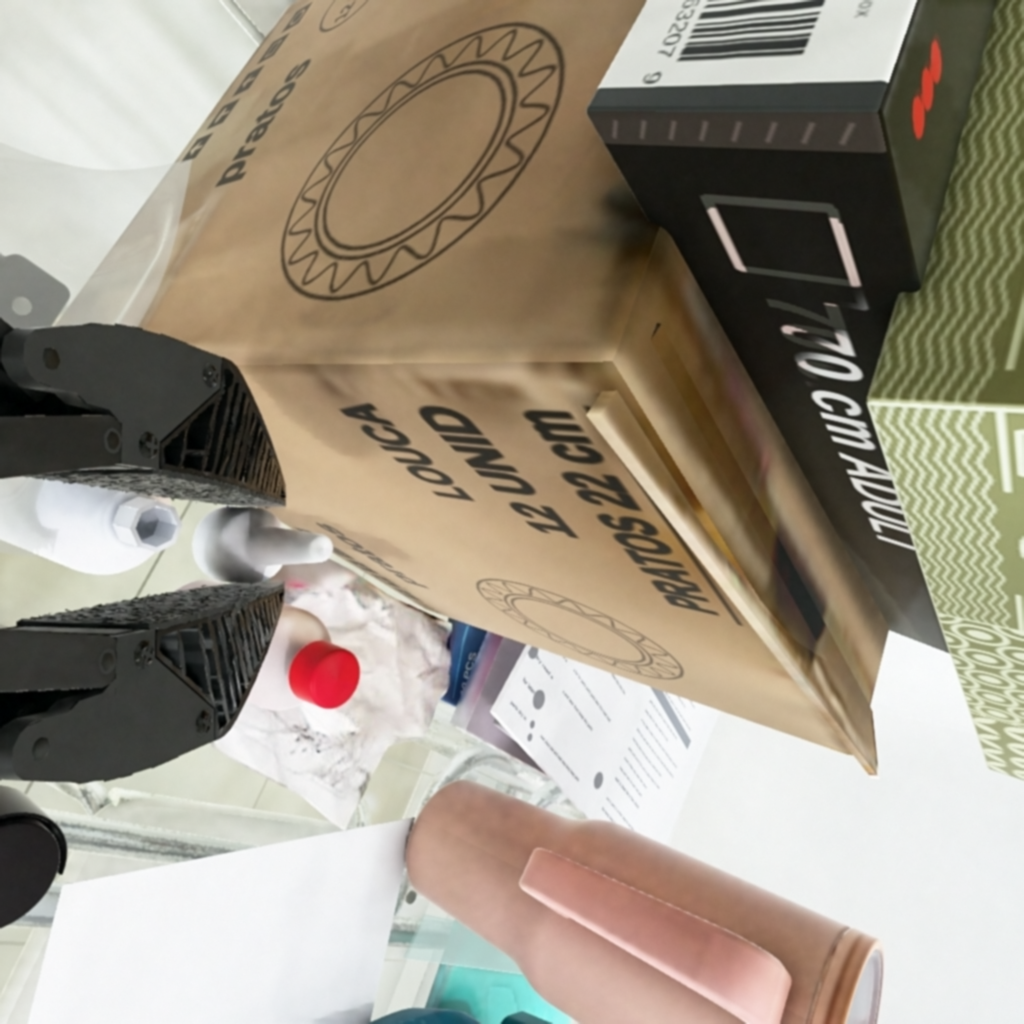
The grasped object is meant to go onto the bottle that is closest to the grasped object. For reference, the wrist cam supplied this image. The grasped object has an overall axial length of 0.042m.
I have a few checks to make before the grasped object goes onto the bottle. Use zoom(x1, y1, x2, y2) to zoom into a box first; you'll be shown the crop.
zoom(70, 380, 380, 690)
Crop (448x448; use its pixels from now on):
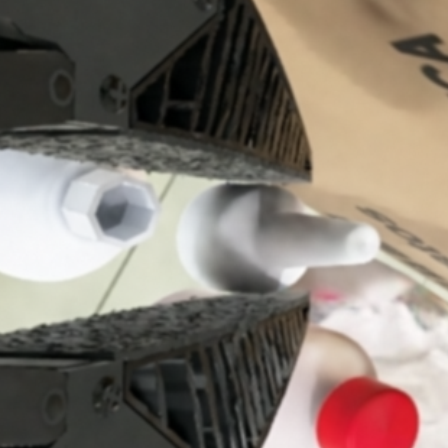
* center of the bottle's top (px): [125, 212]
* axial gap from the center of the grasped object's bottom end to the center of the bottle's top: 33.9 mm
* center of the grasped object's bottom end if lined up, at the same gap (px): [215, 236]
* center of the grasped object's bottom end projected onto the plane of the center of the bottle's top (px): [136, 213]

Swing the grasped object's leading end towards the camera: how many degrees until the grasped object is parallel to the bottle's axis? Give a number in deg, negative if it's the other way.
4

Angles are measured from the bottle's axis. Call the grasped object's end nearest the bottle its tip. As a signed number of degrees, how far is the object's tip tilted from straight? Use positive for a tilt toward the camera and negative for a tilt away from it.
-4°

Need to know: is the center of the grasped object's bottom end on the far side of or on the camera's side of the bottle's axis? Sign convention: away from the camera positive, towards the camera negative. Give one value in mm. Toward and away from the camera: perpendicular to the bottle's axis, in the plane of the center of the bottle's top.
2.2

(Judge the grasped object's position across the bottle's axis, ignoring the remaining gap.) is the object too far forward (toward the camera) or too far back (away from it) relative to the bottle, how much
too far back, 2.2 mm

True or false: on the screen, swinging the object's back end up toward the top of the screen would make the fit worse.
True

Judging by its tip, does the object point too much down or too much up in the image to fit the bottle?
down
